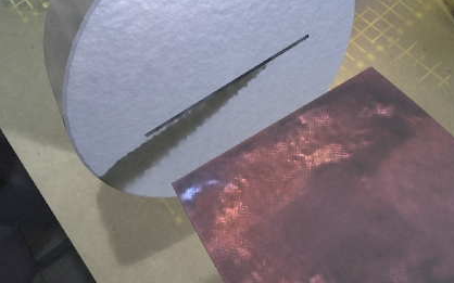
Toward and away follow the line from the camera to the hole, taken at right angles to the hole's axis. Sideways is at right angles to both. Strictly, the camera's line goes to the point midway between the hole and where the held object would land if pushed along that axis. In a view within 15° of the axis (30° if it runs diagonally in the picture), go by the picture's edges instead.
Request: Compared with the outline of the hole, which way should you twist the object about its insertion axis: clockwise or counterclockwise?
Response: Twist it clockwise.

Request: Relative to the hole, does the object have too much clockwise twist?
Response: No.

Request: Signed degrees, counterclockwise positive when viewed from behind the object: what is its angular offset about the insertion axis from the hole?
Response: +4

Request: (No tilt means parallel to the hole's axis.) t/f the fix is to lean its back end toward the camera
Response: false

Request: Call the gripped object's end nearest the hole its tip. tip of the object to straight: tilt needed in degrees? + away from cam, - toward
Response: -2°

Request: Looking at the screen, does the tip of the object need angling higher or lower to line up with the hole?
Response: Lower

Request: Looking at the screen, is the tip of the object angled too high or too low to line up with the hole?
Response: Too high

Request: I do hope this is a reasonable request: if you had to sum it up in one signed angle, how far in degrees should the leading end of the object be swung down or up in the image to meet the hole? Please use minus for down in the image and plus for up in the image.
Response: -5°

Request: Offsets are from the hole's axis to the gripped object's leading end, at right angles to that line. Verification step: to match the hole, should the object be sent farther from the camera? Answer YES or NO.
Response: YES

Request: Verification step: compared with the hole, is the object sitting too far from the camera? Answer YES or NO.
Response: NO
